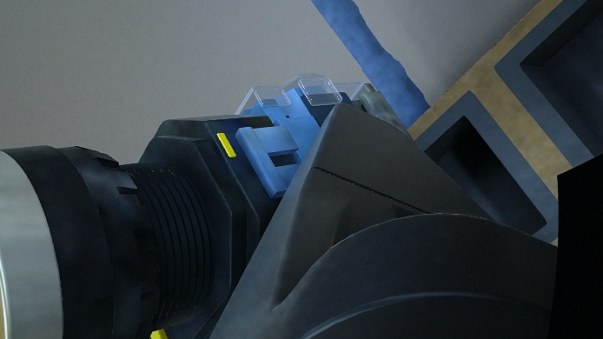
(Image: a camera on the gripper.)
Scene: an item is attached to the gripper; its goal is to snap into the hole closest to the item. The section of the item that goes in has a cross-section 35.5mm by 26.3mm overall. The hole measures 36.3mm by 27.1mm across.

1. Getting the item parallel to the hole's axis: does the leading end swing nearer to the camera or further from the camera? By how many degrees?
9.9° further
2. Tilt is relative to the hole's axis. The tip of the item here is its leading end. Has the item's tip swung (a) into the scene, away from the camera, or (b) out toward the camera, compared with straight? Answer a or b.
b
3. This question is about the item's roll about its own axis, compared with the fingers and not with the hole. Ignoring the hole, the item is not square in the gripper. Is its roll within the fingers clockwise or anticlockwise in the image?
Clockwise
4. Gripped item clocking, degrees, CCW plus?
-5.7°
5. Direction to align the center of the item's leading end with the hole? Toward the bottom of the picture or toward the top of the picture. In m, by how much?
0.0074 m down
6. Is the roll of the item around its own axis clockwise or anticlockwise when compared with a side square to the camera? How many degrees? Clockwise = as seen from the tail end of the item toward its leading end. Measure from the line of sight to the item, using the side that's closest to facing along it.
27.5° anticlockwise
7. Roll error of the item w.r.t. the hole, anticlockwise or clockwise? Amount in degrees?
0.9° anticlockwise
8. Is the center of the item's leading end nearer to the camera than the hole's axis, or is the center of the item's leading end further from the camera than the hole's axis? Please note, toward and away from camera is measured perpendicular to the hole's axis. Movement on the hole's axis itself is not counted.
Nearer
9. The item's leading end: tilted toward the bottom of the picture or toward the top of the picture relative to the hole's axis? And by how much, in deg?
0.4° up
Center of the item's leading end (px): [359, 198]
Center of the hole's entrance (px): [441, 220]
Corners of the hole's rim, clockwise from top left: [352, 217], [464, 114], [548, 223], [420, 320]
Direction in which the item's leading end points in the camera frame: [0.72, -0.10, 0.69]
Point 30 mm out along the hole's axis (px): [361, 242]
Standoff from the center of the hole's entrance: 0.0326 m
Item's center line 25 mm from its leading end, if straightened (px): [261, 216]
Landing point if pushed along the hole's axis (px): [447, 181]
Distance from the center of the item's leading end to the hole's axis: 0.0082 m
